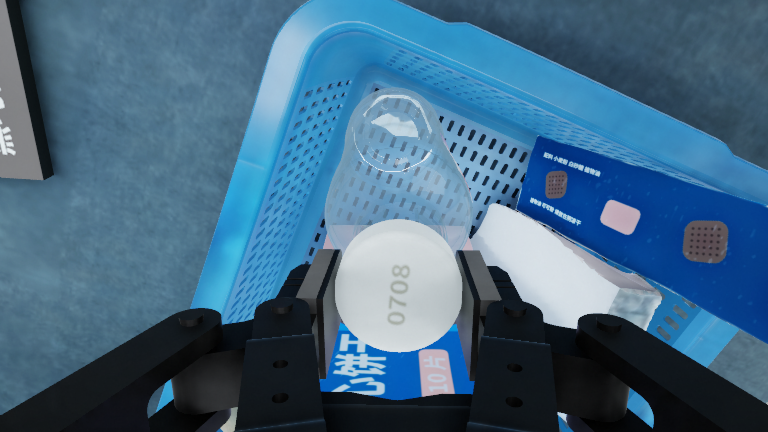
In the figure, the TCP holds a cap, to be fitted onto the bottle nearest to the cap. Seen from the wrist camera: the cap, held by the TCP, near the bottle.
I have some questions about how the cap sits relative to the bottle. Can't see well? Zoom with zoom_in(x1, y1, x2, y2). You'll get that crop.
zoom_in(320, 140, 520, 340)
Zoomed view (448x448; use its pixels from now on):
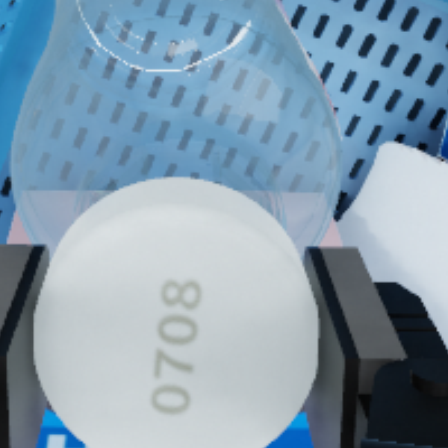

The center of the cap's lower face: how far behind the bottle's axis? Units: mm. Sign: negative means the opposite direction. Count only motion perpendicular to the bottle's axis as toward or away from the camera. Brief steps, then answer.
Leading end at (176, 301), bottle at (180, 263)
Gap along the axis ≈ 16.1 mm
Pushed straight on, it lands at (174, 247)
Its miss has a component of 16.0 px toward the viewer
Scale that way ≈ 5.89 px/mm
Offset = 16.0 / 5.89 = 2.7 mm
So: -2.7

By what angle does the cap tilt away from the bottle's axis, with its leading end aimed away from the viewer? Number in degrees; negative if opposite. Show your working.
If it were straight, the cap would be seen about 30° from end-on
It's seen about 20° from end-on
Its back end leans 30 - 20 = 10° toward the viewer, so its leading end points away from the viewer
So: +10

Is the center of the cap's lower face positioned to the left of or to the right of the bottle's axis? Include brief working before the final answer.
Leading end at (176, 301), bottle at (180, 263)
Gap along the axis ≈ 16.1 mm
Pushed straight on, it lands at (174, 247)
Its miss has a component of 5.5 px to the left
Scale that way ≈ 6.64 px/mm
Offset = 5.5 / 6.64 = 0.8 mm
So: Left
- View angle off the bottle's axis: 28 degrees
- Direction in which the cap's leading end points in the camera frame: [0.03, -0.24, 0.97]
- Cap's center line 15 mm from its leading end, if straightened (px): (177, 361)
